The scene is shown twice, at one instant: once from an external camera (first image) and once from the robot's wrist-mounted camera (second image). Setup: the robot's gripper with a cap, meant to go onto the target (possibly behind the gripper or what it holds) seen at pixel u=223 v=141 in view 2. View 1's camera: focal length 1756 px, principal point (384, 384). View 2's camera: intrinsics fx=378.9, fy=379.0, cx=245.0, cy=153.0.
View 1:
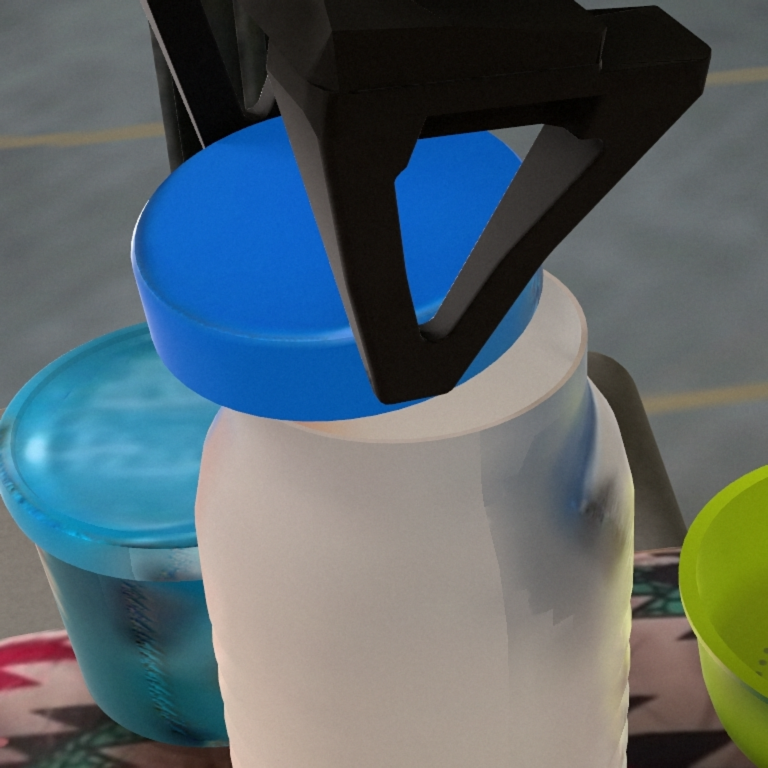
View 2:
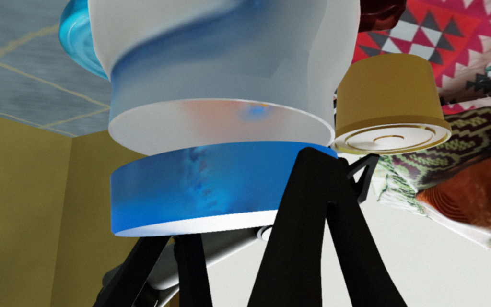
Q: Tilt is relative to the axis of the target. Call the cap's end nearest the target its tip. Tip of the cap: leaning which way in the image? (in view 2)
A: Left
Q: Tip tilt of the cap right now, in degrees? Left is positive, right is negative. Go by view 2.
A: +7°
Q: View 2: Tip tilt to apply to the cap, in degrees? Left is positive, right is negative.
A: -7°
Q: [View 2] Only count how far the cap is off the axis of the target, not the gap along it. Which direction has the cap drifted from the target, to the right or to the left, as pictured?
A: It has drifted to the right.
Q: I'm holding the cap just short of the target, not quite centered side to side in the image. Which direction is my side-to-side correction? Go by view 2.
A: Leftward.
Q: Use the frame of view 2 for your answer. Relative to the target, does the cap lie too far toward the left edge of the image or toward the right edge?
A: It lies too far toward the right edge.
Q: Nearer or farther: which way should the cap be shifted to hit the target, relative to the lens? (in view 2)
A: Nearer
